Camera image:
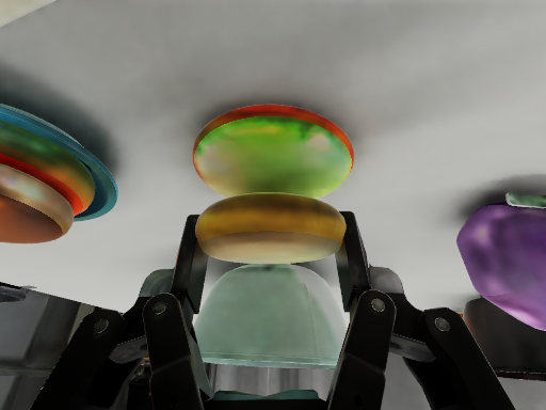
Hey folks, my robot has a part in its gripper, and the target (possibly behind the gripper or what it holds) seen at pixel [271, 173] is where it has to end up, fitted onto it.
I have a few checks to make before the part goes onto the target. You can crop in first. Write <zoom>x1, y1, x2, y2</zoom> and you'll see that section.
<zoom>100, 0, 430, 330</zoom>
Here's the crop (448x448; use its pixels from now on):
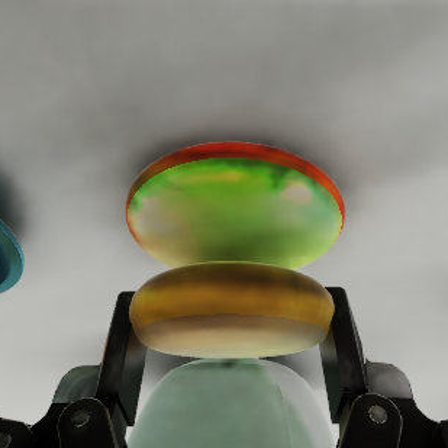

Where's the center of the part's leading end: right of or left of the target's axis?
right

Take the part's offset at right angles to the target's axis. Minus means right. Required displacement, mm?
1.2 mm

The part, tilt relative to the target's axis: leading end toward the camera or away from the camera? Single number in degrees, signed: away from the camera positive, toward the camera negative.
-8

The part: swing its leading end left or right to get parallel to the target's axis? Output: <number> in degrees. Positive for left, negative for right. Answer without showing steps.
-1

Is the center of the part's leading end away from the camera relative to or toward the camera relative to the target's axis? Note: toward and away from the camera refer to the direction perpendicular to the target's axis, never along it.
away

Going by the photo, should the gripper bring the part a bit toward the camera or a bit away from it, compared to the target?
A bit toward the camera, 4.9 mm.

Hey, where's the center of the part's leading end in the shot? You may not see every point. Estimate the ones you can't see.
(233, 289)

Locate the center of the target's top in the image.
(232, 235)

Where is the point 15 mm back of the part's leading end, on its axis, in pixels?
(233, 333)

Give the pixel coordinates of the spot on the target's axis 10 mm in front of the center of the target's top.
(231, 259)

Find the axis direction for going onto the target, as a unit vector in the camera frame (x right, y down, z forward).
[0.03, -0.87, 0.50]

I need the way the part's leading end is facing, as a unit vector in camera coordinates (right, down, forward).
[0.01, -0.93, 0.36]

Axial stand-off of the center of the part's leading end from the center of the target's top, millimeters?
18.3 mm

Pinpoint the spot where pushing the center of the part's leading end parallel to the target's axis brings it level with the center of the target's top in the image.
(235, 243)

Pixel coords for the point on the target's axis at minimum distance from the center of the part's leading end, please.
(230, 281)
